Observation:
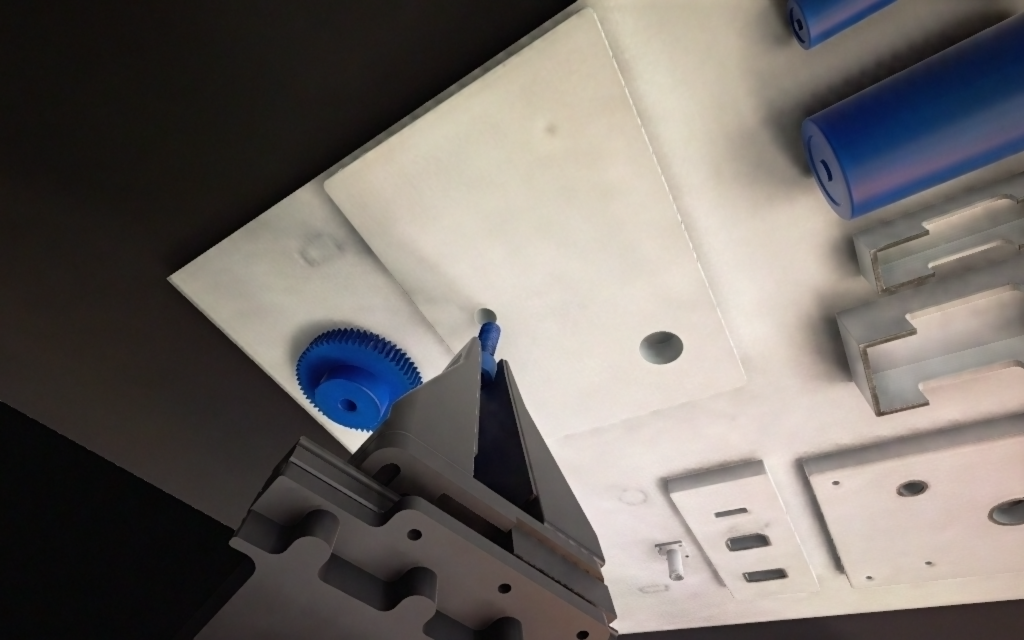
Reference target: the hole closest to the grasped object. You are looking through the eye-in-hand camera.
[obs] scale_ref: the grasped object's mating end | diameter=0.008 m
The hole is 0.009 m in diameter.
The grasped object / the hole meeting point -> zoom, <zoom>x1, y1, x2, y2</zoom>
<zoom>440, 300, 540, 400</zoom>
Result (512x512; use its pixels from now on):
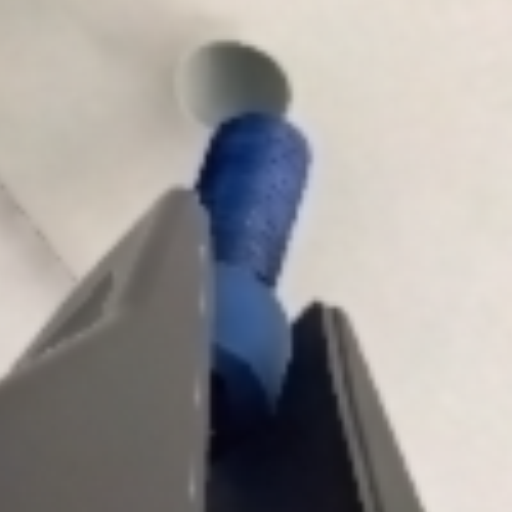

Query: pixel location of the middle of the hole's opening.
(232, 90)

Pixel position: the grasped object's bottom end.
(260, 153)

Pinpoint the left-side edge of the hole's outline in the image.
(178, 72)

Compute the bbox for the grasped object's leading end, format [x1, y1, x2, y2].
[209, 111, 311, 194]

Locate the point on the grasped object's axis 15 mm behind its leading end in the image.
(220, 278)

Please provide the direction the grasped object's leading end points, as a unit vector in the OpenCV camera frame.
[0.16, -0.59, 0.79]

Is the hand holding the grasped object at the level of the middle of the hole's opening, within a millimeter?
No

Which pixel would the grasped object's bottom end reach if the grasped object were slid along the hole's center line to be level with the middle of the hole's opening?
(277, 99)

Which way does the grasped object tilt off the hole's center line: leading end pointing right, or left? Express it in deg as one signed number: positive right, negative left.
0

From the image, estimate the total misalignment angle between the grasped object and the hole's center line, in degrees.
1°
